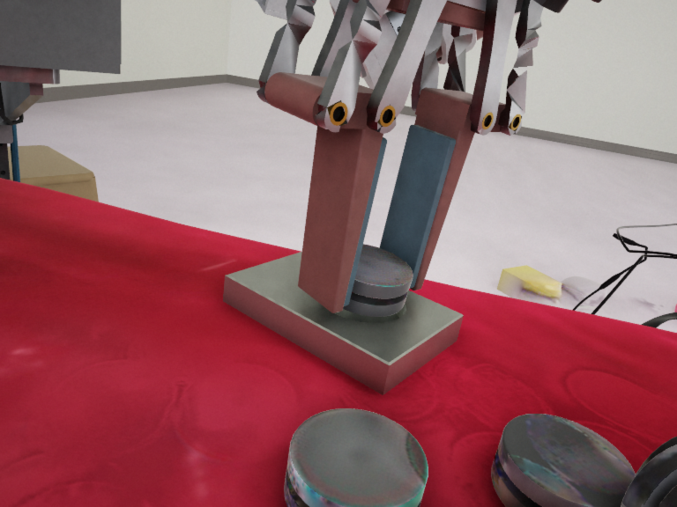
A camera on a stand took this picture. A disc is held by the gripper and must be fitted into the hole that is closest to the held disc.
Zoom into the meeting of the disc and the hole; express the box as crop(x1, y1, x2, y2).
crop(280, 200, 470, 390)
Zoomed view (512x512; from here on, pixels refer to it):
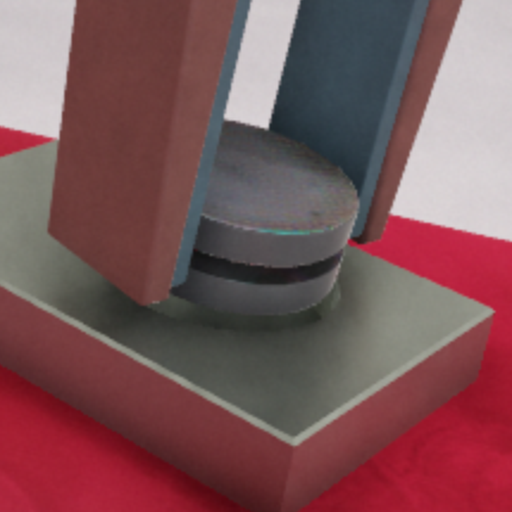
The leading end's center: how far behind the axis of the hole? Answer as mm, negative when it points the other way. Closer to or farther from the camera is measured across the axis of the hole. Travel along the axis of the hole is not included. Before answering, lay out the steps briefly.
Leading end at (220, 249), hole at (220, 270)
Gap along the axis ≈ 2.9 mm
Pushed straight in, it lands at (216, 268)
Its miss has a component of 1.3 px away from the viewer
Scale that way ≈ 3.14 px/mm
Offset = 1.3 / 3.14 = 0.4 mm
Answer: 0.4
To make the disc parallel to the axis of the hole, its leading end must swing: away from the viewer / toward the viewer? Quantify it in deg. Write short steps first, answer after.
Leading end at (220, 249)
10 mm back along its center line: (237, 188)
If it were straight, that would be at (232, 185)
The difference has a component of 1.6 px toward the viewer
At about 2.83 px/mm, that's 1.6 / 2.83 = 0.6 mm
Its back end leans asin(0.6 / 10) = 3° that way, so its leading end points away from the viewer
Answer: 3° toward
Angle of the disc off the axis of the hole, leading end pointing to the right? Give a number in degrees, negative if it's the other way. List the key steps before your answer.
Leading end at (220, 249)
10 mm back along its center line: (237, 188)
If it were straight, that would be at (232, 185)
The difference has a component of 5.9 px to the right
At about 7.27 px/mm, that's 5.9 / 7.27 = 0.8 mm
Its back end leans asin(0.8 / 10) = 5° that way, so its leading end points to the left
Answer: -5
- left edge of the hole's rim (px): (101, 247)
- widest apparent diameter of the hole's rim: 243 px
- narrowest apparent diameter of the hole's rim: 108 px
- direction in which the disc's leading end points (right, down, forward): [-0.22, 0.88, 0.43]
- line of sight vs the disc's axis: 61°
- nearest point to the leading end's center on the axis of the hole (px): (223, 251)
